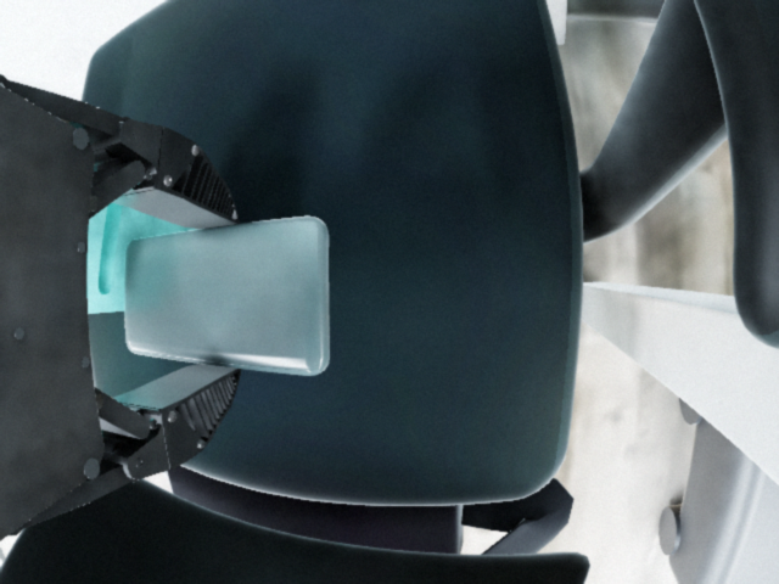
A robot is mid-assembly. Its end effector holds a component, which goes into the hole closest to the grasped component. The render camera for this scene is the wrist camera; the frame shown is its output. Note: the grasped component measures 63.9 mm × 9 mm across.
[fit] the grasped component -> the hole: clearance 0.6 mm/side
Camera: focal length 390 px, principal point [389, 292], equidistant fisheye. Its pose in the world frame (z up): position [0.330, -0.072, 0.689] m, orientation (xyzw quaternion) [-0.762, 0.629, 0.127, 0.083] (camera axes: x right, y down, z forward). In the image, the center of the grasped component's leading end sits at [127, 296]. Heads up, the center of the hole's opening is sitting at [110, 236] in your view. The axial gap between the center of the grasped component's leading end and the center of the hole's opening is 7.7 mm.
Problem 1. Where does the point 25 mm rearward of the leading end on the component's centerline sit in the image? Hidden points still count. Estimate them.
[152, 296]
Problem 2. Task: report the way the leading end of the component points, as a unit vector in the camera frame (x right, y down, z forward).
[-0.96, 0.01, 0.28]
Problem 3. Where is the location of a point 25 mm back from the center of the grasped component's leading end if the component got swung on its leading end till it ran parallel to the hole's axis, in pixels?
[152, 306]
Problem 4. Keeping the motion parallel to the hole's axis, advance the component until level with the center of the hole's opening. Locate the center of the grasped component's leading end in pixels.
[120, 293]
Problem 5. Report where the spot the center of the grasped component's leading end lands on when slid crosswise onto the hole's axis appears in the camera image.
[117, 237]
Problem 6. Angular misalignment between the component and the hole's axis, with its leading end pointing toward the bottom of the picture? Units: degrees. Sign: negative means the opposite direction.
+12
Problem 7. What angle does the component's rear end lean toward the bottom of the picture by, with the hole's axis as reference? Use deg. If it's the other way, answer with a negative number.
-12
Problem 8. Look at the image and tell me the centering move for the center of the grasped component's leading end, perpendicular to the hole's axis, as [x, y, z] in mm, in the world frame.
[32.7, 0.0, 11.5]
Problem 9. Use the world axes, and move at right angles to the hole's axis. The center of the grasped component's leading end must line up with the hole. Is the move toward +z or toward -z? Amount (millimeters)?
11 mm +z
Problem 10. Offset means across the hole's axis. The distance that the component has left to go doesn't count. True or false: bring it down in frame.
False
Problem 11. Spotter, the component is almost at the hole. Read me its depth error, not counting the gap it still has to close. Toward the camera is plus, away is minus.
-18 mm
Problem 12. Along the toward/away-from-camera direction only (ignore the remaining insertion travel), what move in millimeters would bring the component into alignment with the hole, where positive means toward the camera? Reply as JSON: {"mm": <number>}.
{"mm": 18}
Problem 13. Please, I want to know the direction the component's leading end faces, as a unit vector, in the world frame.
[-0.20, 0.98, 0.02]
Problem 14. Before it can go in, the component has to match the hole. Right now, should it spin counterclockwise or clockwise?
counterclockwise
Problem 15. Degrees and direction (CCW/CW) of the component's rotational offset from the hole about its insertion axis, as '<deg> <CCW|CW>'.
2 CW
